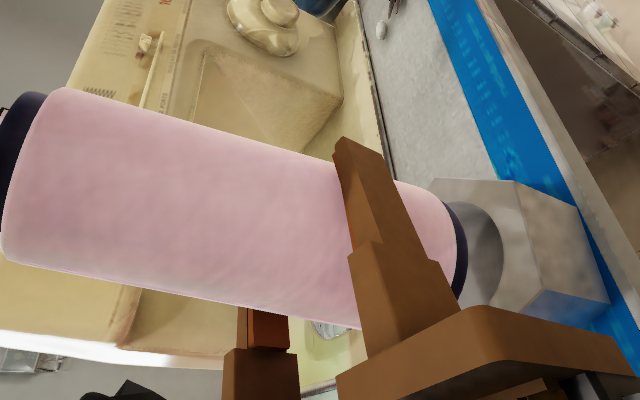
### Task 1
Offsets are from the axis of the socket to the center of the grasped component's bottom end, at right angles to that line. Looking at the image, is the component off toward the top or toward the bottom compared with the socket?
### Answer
It's off toward the bottom of the image.

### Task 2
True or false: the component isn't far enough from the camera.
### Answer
True

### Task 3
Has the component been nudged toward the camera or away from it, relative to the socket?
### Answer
Toward it
